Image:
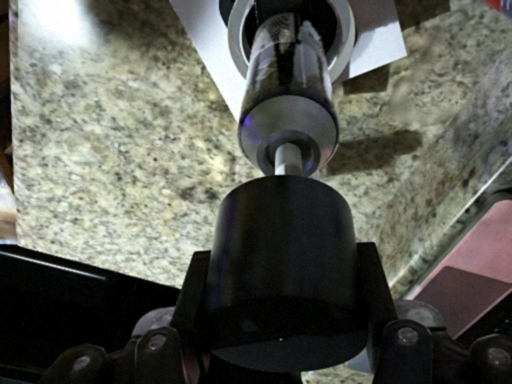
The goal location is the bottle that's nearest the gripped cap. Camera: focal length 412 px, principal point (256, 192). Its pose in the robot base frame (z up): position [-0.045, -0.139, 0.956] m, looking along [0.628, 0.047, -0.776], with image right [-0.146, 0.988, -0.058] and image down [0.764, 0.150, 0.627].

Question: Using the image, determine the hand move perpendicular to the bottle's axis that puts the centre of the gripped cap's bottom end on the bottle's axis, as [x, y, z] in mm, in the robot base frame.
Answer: [-0.1, 1.9, 0.0]

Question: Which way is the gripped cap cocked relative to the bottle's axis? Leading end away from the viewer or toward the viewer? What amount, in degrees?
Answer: 7° toward

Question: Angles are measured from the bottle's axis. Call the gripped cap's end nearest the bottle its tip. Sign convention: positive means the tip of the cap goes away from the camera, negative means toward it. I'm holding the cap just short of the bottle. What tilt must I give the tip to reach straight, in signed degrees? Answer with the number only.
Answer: 7

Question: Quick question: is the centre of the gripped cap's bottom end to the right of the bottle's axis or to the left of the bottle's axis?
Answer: left

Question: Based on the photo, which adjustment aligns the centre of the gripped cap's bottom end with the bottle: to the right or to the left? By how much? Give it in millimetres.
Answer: 1.9 mm right

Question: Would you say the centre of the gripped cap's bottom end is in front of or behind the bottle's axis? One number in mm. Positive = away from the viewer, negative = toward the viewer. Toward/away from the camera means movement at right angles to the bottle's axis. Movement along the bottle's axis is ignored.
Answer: -0.3

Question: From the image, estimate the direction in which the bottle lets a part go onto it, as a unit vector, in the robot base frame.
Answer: [0.00, 0.00, -1.00]

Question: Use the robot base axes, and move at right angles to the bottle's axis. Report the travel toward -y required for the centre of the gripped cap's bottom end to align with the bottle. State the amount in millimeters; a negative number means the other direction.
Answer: -1.9
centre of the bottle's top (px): (288, 175)
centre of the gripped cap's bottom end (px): (283, 223)
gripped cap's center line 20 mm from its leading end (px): (283, 267)
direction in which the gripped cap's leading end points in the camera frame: [0.05, -0.71, 0.70]
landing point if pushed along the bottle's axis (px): (284, 174)
